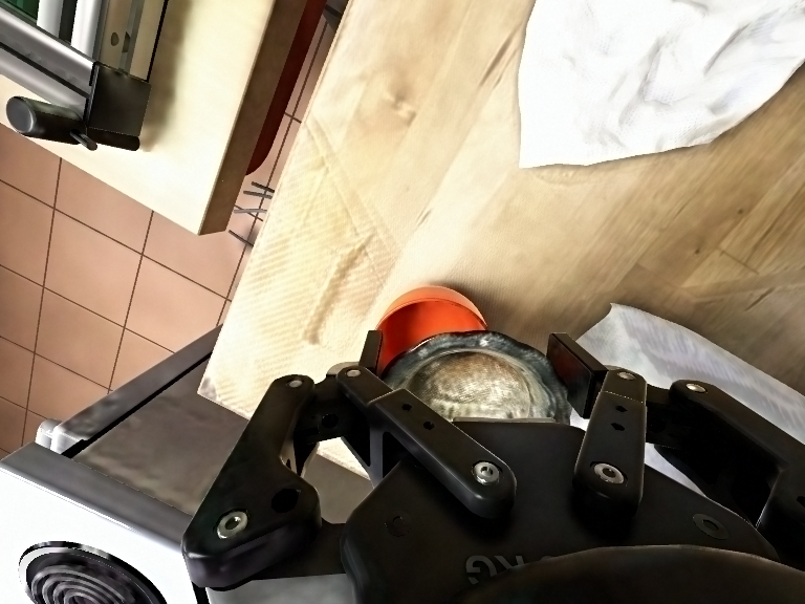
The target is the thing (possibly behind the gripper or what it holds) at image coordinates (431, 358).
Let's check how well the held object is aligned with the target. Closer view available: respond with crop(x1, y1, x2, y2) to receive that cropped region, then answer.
crop(340, 240, 650, 550)
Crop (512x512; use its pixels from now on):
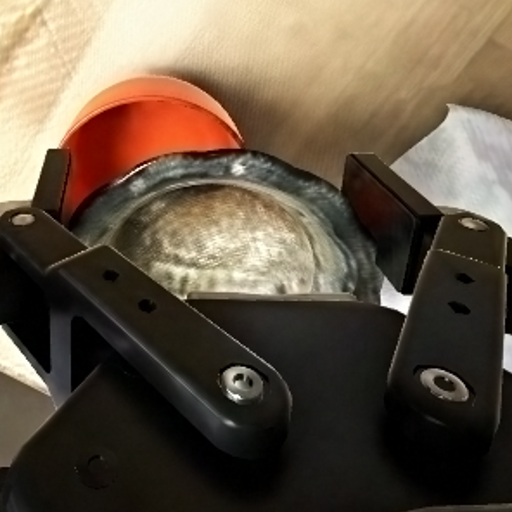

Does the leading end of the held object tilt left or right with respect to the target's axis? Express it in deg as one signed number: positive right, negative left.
0

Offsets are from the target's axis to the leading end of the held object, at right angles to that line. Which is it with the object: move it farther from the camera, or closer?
Move it closer to the camera, 9.3 mm.

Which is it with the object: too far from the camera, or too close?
Too far from the camera, 9.3 mm.

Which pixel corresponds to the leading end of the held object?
(203, 243)

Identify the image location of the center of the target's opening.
(150, 195)

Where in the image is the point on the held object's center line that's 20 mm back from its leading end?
(210, 283)

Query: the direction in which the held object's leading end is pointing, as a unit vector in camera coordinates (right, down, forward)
[0.09, -0.32, 0.94]

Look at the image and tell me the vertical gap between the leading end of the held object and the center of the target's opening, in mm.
16.5 mm

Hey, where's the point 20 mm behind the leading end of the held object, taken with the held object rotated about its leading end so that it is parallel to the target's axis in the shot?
(209, 282)

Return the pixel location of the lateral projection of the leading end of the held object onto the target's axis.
(150, 220)

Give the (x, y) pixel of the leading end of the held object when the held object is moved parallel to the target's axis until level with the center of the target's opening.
(200, 217)
